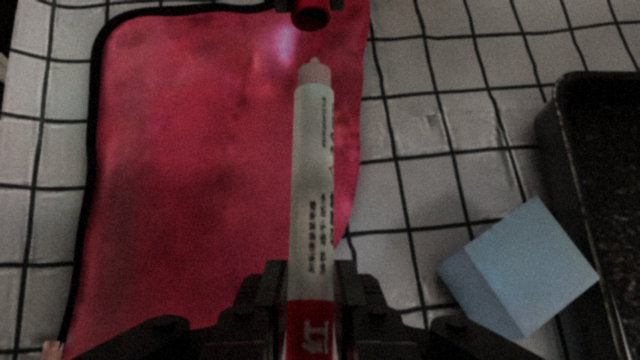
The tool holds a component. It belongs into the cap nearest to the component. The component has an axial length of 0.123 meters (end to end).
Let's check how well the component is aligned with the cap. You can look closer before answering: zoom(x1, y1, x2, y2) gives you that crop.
zoom(210, 0, 450, 240)
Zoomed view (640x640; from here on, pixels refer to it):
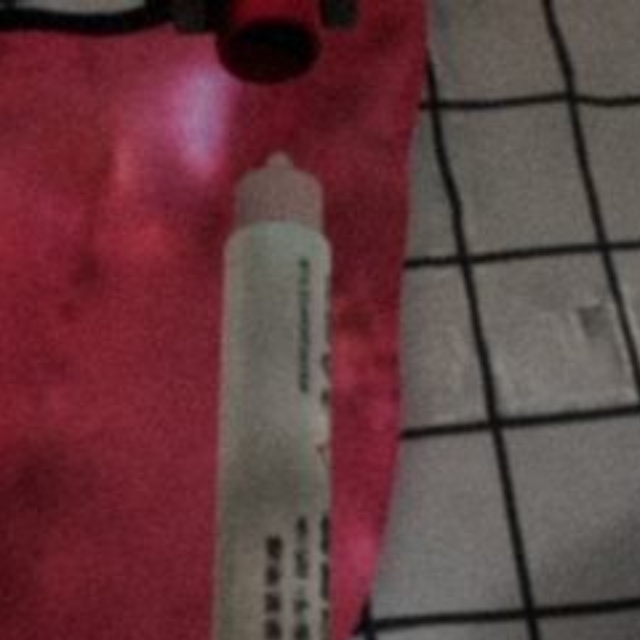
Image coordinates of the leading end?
(279, 155)
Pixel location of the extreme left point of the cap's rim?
(224, 56)
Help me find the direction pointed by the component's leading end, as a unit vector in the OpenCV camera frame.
[0.01, -0.95, 0.32]
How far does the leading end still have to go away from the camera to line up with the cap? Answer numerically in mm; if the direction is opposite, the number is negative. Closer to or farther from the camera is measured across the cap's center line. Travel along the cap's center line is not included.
0.6
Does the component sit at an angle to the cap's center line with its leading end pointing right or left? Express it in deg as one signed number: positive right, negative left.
4.8
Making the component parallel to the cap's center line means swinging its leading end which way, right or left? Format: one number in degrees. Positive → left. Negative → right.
4.8
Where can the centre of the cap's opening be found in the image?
(270, 52)
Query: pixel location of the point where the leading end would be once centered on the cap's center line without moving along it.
(278, 157)
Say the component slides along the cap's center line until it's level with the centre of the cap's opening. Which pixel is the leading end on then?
(271, 50)
